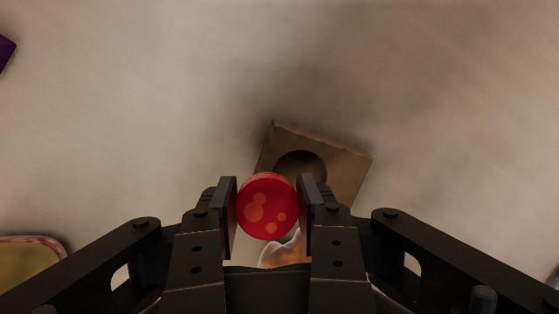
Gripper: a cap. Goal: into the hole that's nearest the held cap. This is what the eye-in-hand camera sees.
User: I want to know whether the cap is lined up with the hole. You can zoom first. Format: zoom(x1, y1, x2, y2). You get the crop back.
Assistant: zoom(150, 80, 370, 300)
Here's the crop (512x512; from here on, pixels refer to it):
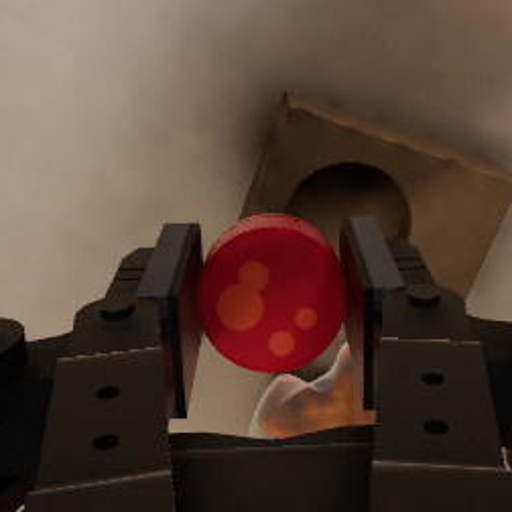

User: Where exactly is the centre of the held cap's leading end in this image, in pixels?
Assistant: [271, 282]

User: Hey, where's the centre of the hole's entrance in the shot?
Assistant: [346, 225]

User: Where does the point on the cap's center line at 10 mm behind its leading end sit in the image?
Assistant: [272, 294]

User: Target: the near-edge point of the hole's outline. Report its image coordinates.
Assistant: [333, 164]

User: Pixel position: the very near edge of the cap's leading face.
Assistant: [255, 215]

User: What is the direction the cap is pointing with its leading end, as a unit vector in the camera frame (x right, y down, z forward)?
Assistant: [-0.05, -0.11, 0.99]

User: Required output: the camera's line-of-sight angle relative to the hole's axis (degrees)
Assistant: 23.2 degrees

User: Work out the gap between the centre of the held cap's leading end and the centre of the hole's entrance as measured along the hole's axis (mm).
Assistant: 30.2 mm

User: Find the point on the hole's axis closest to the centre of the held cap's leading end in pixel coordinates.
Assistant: [366, 278]

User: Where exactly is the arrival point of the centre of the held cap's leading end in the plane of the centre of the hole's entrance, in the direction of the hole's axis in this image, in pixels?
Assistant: [266, 228]

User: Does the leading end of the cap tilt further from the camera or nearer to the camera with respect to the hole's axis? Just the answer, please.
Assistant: Further

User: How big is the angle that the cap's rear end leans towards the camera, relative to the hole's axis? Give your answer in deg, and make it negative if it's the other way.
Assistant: 12.4
